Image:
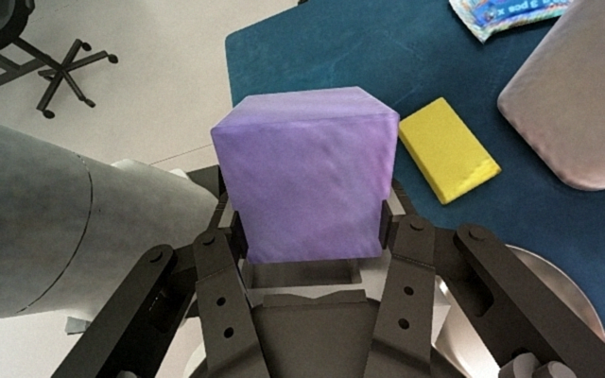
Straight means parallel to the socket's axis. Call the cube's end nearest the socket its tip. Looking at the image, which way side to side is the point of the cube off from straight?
Right

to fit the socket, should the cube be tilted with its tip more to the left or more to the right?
left

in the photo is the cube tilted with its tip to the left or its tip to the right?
right

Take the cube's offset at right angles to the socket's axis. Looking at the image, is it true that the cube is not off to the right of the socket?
No
